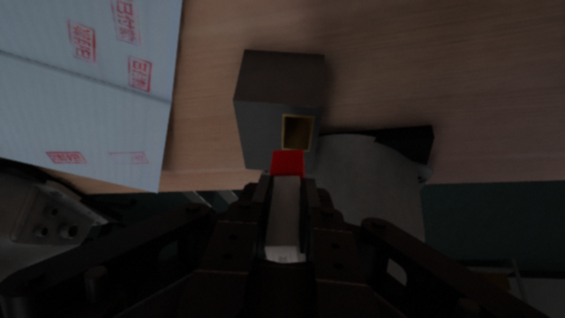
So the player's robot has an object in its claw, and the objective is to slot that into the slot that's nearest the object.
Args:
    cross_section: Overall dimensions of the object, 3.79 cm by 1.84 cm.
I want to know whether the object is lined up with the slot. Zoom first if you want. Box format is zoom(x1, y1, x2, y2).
zoom(130, 10, 430, 310)
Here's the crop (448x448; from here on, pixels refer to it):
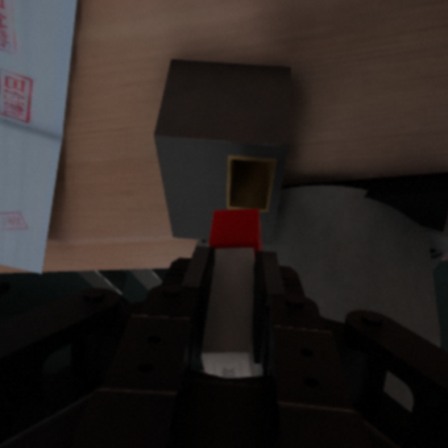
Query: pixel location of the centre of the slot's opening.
(249, 186)
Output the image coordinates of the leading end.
(240, 244)
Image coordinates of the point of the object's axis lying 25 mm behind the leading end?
(237, 287)
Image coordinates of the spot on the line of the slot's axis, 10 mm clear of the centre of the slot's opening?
(248, 203)
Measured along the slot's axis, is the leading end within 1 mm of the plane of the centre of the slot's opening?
No
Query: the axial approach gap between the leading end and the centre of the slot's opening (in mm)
38.4
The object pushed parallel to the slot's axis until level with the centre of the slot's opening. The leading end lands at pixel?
(246, 172)
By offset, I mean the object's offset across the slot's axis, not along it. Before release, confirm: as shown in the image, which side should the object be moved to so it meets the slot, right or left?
Right
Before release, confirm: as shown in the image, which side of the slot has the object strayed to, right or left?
Left
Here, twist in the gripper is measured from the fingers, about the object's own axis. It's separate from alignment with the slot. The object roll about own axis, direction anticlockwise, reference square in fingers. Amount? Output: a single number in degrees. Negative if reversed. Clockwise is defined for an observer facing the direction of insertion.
9
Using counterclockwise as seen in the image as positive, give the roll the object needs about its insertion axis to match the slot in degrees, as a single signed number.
-8
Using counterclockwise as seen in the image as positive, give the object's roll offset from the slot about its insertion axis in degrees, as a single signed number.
8
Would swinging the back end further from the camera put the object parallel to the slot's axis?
Yes
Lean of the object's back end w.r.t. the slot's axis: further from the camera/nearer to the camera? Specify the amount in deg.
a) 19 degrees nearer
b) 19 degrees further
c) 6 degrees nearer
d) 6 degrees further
a
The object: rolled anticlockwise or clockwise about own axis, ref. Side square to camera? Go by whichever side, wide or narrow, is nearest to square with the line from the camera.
Anticlockwise
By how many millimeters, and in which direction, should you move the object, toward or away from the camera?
10.5 mm away from the camera
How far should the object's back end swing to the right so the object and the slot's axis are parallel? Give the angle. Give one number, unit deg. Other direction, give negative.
0
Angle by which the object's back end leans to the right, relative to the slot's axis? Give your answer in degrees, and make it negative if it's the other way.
0
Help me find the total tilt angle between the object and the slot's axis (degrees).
19
